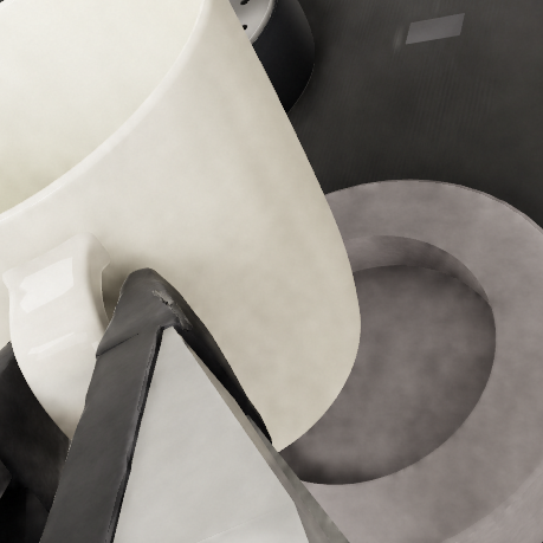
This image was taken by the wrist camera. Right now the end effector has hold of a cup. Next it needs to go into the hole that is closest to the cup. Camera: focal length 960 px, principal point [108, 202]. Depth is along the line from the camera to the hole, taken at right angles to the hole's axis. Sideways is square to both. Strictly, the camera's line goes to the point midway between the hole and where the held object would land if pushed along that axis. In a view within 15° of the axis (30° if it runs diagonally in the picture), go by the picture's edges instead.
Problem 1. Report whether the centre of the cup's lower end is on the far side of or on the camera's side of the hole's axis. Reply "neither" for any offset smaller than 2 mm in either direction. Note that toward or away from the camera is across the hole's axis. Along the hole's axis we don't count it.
camera's side

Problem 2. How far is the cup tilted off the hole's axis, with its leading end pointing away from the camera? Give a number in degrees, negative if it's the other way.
-4.8

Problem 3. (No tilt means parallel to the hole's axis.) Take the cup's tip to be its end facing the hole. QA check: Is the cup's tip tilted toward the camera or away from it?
The tip is tilted 4.8° toward the camera.

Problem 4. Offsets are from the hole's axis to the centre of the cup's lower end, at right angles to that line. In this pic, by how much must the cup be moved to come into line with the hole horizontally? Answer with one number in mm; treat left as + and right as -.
-22.0 mm
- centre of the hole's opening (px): [348, 350]
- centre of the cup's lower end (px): [237, 359]
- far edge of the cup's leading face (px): [188, 291]
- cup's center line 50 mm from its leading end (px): [122, 215]
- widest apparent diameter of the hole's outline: 287 px
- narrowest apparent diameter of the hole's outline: 233 px
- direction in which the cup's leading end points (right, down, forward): [0.53, 0.66, 0.53]
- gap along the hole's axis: 0.0274 m
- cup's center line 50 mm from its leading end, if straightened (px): [123, 230]
